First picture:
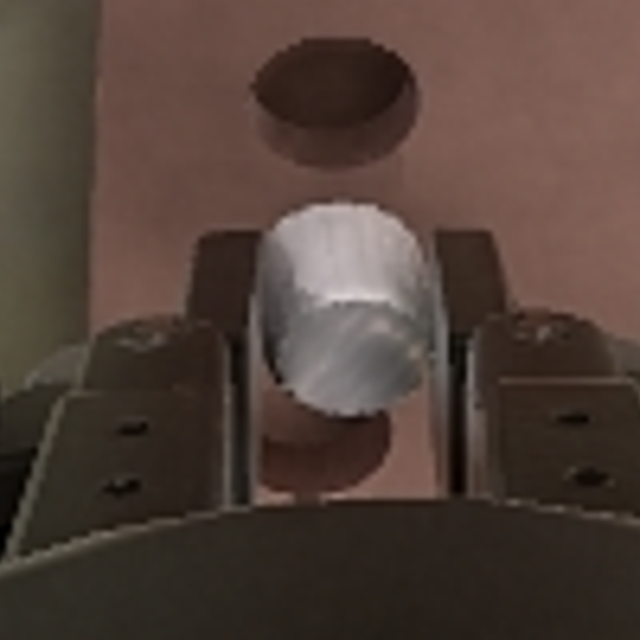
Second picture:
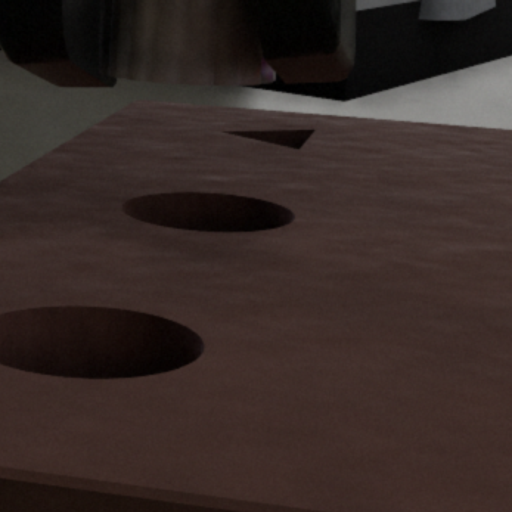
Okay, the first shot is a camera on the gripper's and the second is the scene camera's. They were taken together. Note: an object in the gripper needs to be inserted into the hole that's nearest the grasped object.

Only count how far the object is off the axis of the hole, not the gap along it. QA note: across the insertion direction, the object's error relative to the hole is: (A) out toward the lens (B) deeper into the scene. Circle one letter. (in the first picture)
B

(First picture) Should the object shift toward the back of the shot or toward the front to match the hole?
Toward the front

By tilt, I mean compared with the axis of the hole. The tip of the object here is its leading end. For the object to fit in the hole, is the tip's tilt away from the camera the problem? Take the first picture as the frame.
Yes

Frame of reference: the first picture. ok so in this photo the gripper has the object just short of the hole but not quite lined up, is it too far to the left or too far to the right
too far to the left

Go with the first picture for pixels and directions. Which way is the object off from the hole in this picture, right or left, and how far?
Left, 2.7 mm
